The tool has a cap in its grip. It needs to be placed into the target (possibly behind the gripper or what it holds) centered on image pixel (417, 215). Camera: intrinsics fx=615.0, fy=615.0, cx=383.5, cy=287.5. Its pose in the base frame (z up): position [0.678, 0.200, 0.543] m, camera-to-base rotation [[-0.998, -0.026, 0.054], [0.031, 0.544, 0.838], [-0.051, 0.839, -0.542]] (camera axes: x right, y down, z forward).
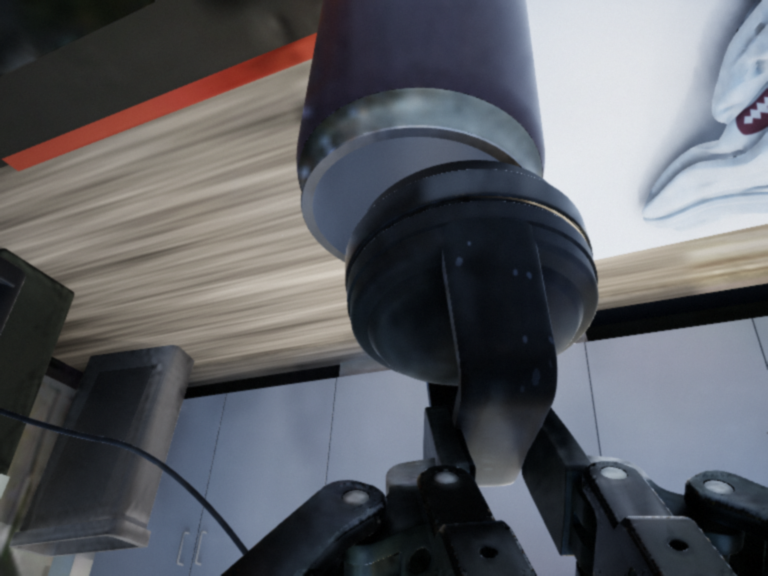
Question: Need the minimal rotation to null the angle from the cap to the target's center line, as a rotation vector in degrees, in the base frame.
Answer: [-5, 5, 0]
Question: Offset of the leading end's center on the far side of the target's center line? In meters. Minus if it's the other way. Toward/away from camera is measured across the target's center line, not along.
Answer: 0.006
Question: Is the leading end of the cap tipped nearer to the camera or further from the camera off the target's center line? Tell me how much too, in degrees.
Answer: 5° further
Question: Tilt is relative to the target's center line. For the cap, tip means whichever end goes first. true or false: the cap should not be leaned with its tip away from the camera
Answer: true
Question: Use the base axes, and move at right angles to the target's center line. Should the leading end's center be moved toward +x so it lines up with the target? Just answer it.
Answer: Yes
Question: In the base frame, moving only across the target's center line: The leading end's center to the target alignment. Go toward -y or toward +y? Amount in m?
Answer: 0.006 m -y
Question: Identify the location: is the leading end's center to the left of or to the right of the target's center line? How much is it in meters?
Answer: 0.015 m right
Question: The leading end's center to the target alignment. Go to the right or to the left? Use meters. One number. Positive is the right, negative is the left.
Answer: -0.015
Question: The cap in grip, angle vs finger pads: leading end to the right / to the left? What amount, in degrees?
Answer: 0°
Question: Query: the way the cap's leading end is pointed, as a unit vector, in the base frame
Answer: [0.08, 0.09, -0.99]
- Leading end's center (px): (461, 241)
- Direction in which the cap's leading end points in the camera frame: [-0.03, -0.79, 0.62]
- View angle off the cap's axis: 48°
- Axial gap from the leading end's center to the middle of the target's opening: 0.006 m
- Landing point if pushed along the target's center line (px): (461, 227)
